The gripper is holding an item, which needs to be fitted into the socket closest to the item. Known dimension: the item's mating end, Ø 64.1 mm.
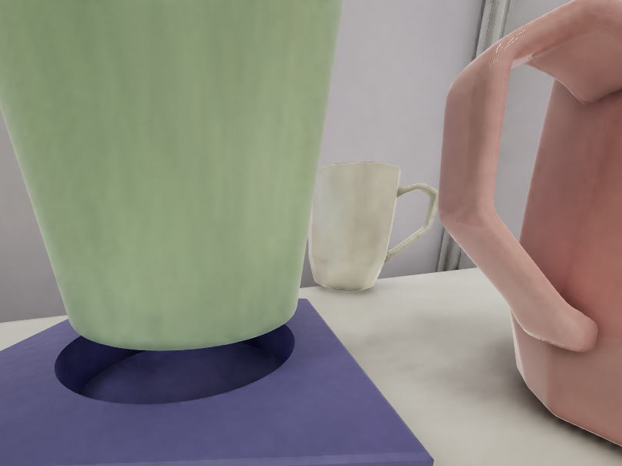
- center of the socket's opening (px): (189, 335)
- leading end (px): (196, 309)
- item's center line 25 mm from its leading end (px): (192, 224)
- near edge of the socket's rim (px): (190, 400)
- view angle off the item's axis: 73 degrees
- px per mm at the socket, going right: 3.2
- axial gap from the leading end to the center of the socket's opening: 9.9 mm
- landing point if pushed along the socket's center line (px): (197, 339)
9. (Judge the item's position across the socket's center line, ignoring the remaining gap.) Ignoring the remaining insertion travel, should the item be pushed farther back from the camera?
Yes.
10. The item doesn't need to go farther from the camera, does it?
Yes, it does.
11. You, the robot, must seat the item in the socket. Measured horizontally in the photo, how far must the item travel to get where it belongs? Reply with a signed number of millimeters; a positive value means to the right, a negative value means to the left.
-2.3 mm
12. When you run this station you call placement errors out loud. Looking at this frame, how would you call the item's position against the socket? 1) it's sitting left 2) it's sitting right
2
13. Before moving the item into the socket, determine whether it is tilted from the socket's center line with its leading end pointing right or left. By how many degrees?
0 degrees
